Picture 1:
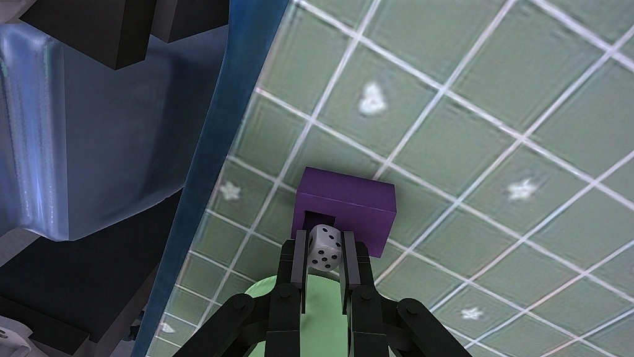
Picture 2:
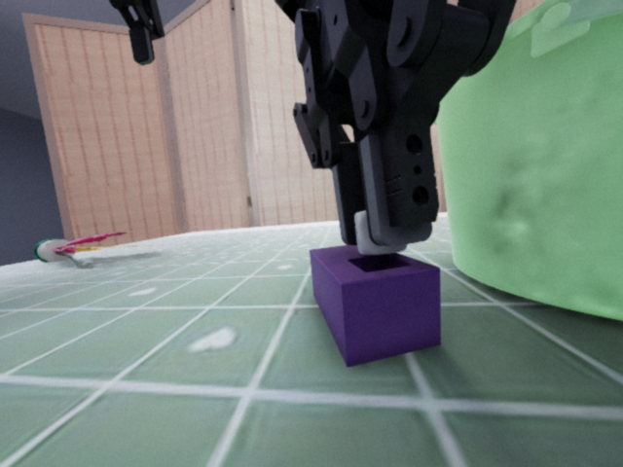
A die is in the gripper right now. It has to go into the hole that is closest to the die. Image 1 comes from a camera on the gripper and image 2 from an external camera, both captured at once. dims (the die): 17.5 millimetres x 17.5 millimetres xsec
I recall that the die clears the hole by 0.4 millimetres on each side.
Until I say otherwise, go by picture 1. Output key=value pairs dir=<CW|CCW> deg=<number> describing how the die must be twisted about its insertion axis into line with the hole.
dir=CCW deg=17.3

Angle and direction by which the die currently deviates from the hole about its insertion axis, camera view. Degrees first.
17.3° clockwise

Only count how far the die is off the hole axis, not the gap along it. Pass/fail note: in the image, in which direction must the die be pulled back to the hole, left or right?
Left

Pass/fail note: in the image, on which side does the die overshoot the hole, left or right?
Right

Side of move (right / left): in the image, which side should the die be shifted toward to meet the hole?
Left

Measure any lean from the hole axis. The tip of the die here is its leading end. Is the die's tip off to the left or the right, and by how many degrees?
The left, 8.3°

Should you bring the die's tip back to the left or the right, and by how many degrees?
The right, 8.3°

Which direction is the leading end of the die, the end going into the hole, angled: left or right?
left

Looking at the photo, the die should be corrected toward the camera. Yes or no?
Yes

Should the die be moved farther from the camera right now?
No
